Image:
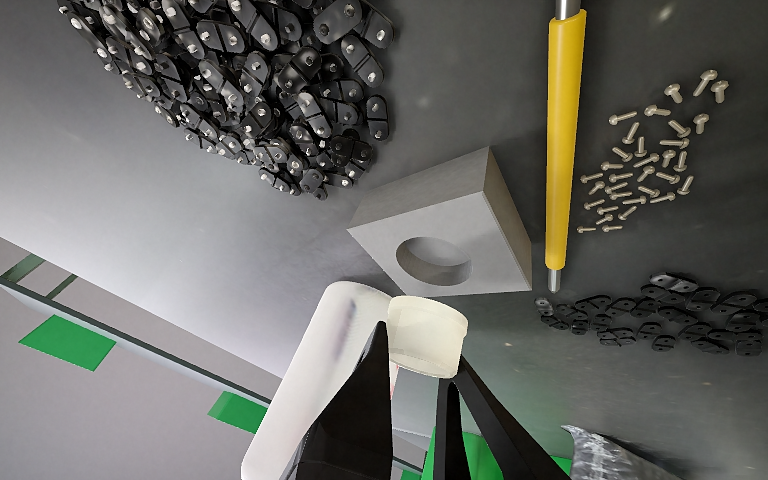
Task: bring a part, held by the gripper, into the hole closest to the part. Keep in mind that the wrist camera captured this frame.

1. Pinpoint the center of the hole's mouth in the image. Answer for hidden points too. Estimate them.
(432, 263)

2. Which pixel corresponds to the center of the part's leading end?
(428, 312)

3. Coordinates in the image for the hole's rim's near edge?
(438, 238)

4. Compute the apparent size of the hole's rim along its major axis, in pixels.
79 px

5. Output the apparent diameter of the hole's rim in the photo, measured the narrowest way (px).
46 px

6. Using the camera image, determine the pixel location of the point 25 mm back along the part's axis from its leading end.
(417, 364)

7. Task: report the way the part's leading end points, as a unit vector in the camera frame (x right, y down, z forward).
[0.28, -0.81, 0.52]

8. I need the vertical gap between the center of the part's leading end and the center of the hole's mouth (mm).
29.1 mm

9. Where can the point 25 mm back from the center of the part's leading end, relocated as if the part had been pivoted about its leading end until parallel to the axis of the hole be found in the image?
(416, 362)

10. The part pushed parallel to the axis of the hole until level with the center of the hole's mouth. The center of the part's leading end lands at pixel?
(438, 267)

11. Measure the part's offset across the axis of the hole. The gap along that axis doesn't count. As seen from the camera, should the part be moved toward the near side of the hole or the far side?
near

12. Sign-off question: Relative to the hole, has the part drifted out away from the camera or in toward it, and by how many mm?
Out away from the camera, 2.2 mm

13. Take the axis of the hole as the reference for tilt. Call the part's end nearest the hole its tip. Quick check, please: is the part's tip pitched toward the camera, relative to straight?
Yes
